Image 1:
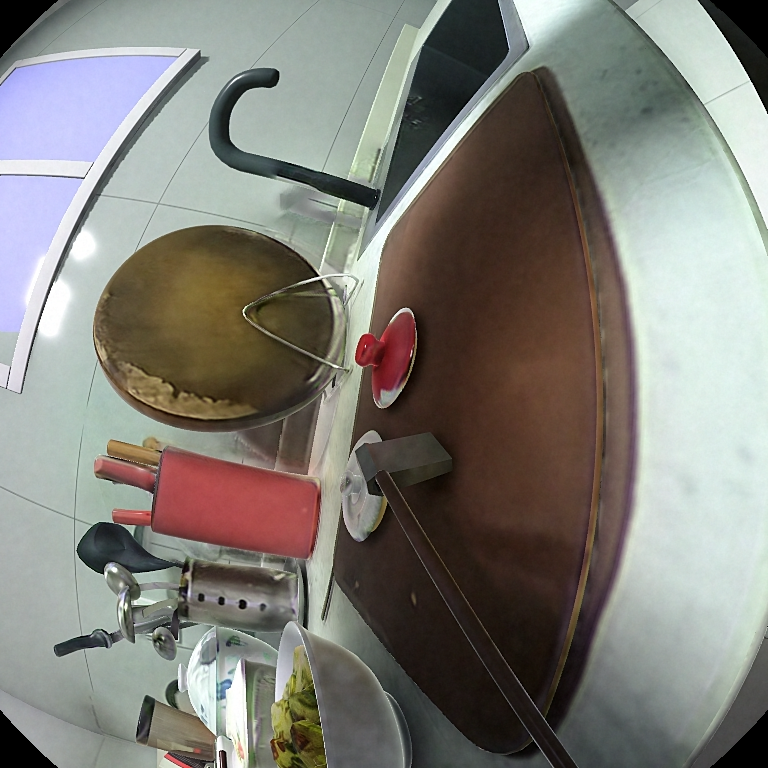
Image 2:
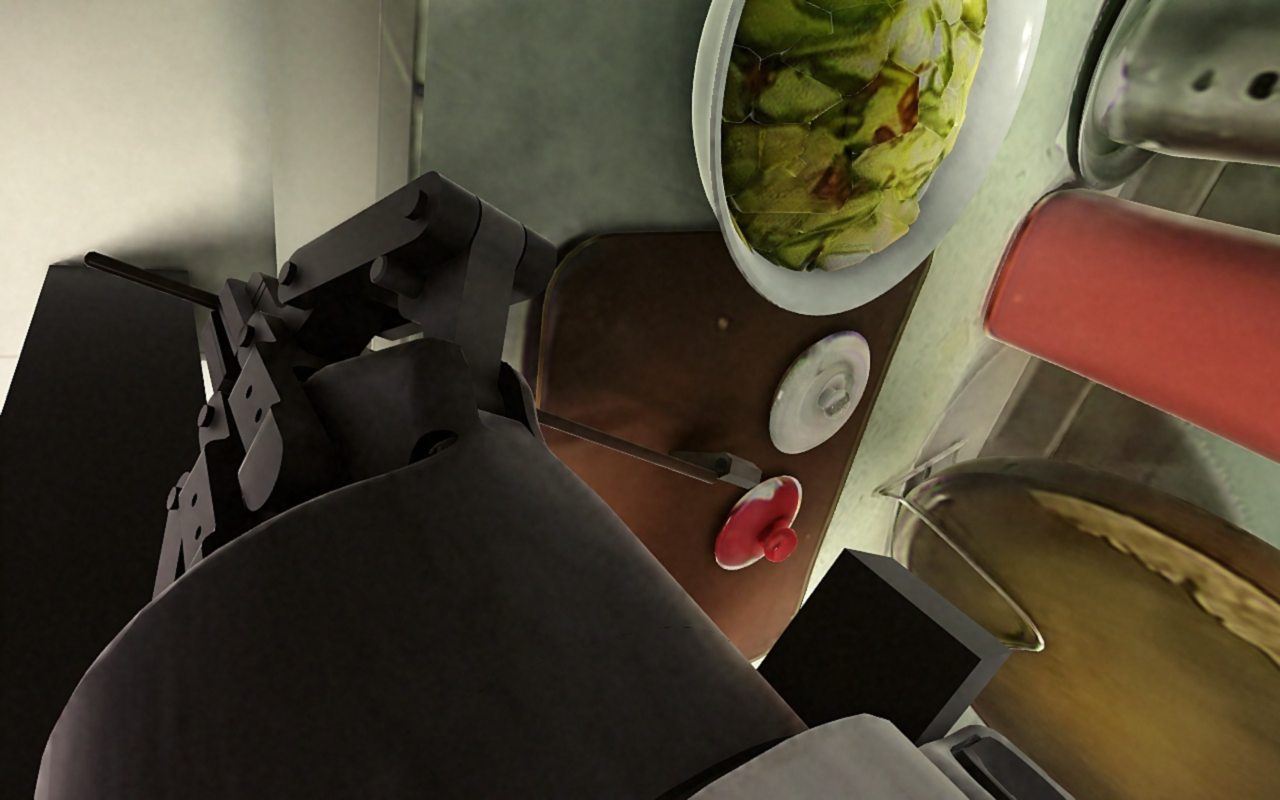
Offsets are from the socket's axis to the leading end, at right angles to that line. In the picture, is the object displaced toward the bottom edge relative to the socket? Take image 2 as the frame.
Yes
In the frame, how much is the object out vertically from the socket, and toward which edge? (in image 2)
7.7 mm, toward the bottom edge
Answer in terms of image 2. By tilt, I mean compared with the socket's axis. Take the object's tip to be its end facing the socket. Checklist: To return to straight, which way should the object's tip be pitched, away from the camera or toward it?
The tip should be pitched 3° away from the camera.
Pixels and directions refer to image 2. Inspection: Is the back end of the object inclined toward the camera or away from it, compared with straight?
The back end is inclined 3° away from the camera.
